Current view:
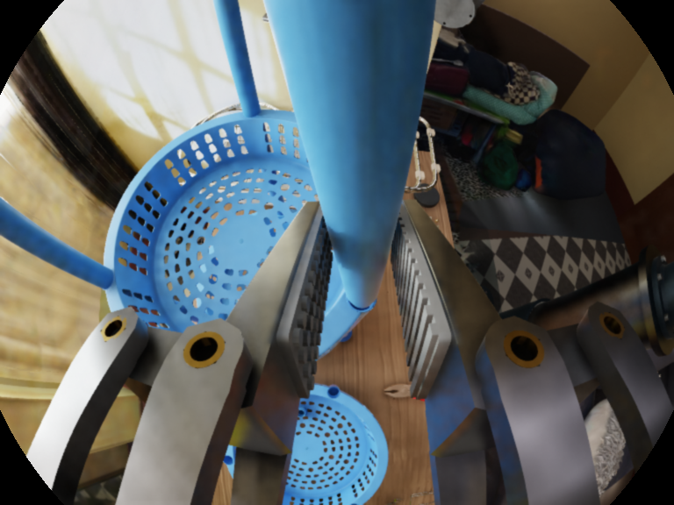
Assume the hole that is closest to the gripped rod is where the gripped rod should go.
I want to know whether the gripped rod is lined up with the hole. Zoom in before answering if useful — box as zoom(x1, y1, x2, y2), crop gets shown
zoom(320, 260, 420, 360)
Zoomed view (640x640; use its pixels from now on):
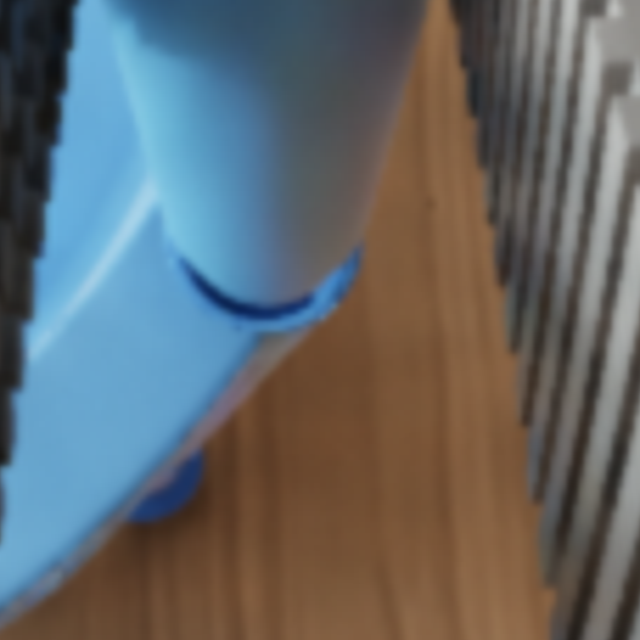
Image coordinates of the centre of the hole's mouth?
(264, 234)
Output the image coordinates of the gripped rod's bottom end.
(267, 231)
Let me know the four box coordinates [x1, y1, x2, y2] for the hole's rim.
[178, 151, 349, 319]
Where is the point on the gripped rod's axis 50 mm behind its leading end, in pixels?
(267, 100)
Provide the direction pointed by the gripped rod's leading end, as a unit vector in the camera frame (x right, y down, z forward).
[0.09, 0.38, 0.92]
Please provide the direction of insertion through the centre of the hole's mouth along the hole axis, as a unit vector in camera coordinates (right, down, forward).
[-0.02, 0.38, 0.93]
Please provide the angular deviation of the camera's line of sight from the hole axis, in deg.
14°
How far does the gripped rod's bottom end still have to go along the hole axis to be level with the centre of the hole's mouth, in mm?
Hard to tell from nearly end-on: probably 0 to 8 mm. A look from the side would help.
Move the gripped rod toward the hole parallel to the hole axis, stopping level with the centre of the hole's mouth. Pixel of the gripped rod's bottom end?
(263, 238)
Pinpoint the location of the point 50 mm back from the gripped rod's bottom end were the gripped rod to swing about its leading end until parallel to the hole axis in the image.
(338, 98)
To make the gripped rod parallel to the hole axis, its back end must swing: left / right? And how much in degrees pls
Right, 7°
